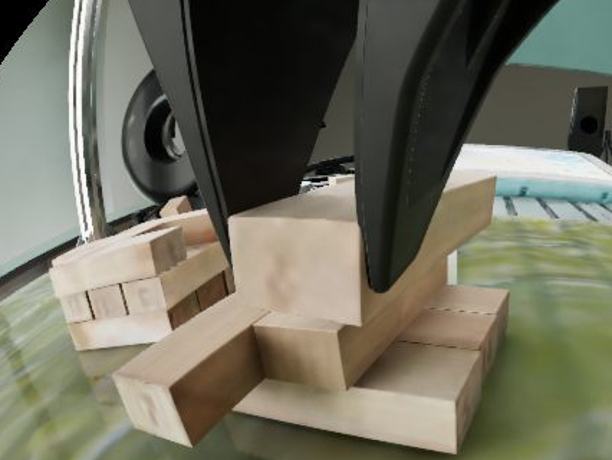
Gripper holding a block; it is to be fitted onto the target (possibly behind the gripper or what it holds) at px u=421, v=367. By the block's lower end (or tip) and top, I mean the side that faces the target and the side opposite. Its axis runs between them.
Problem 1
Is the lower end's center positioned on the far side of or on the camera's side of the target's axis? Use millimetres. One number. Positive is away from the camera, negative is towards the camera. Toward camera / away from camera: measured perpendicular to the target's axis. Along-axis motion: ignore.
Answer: 3.6
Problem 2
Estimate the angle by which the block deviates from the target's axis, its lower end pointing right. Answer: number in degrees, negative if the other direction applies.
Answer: -4
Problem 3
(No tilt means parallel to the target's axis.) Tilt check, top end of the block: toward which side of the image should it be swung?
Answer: Left
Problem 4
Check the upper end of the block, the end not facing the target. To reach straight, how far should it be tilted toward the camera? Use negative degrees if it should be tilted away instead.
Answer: -2°
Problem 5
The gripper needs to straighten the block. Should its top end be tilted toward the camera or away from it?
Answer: away
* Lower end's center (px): [397, 249]
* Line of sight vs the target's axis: 60°
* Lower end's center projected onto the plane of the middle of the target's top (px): [403, 361]
